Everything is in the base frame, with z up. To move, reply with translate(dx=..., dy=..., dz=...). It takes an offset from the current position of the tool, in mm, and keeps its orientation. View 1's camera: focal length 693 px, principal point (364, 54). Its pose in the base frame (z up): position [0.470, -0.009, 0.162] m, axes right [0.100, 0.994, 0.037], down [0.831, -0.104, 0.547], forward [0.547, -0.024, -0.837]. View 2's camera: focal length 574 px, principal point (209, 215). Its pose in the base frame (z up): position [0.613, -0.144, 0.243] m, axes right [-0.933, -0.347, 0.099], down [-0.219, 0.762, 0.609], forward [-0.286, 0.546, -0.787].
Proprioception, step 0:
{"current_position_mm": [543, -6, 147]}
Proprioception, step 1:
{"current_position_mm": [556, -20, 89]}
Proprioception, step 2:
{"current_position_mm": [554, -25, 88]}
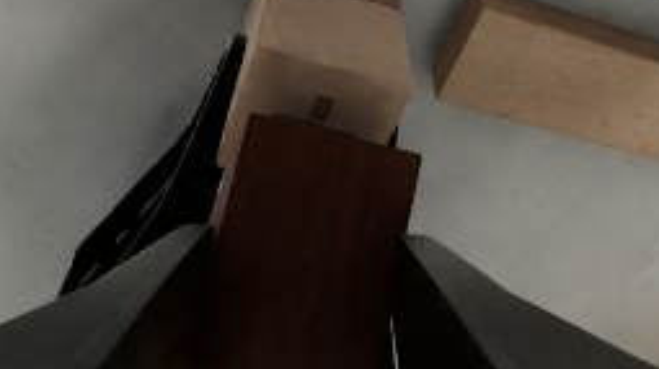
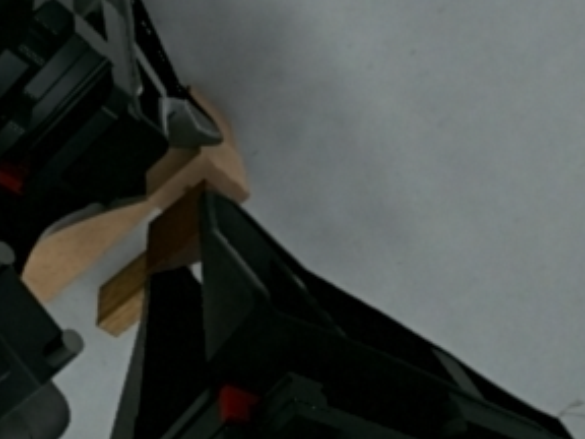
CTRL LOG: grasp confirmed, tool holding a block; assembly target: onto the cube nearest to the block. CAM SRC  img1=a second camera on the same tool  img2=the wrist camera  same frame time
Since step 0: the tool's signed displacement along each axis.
[11, -19, -59]

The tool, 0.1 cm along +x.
translate(dx=1, dy=0, dz=0)
